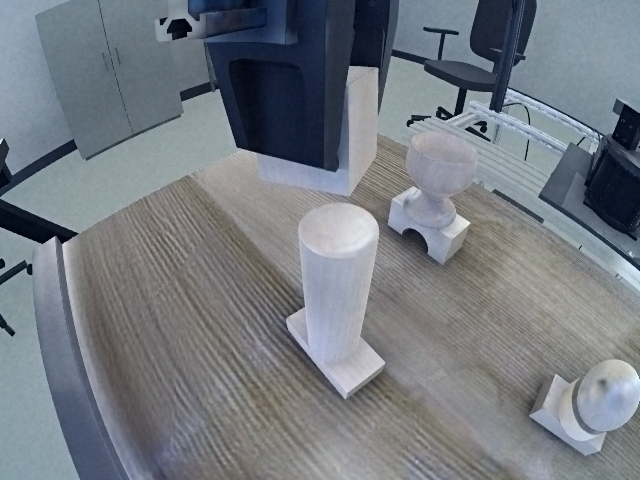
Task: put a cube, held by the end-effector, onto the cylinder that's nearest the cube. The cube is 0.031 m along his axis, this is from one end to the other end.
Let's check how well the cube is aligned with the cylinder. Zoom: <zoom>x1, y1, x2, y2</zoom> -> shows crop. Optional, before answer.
<zoom>230, 130, 450, 350</zoom>
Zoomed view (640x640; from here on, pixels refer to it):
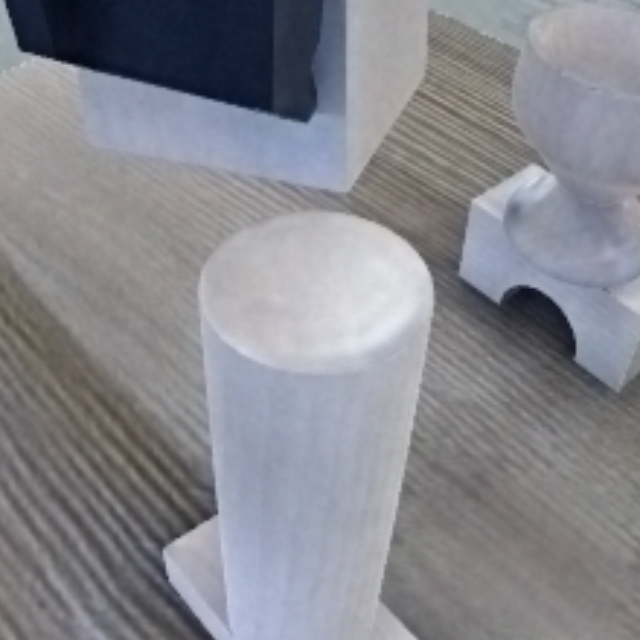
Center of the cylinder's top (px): (316, 281)
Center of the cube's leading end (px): (267, 107)
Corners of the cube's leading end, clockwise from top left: (87, 147), (208, 44), (428, 75), (347, 196)
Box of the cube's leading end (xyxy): [87, 44, 428, 196]
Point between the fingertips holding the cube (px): (252, 24)
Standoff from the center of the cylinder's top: 22.9 mm
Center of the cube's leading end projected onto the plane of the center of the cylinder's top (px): (268, 258)
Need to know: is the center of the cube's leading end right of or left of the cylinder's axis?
Left
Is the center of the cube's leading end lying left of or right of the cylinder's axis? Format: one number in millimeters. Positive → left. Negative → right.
6.1
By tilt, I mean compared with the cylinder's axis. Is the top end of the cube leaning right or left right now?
Left
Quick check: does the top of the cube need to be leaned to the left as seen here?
No.
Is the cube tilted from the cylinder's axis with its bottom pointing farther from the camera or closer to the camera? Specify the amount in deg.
5° closer
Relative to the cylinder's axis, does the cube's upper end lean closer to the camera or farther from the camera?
Farther
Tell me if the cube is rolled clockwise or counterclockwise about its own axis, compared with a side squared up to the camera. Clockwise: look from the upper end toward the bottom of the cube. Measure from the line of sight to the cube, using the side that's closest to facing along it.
Clockwise
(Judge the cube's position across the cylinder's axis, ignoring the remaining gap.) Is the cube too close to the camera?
No.
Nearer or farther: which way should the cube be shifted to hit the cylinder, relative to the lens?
Nearer
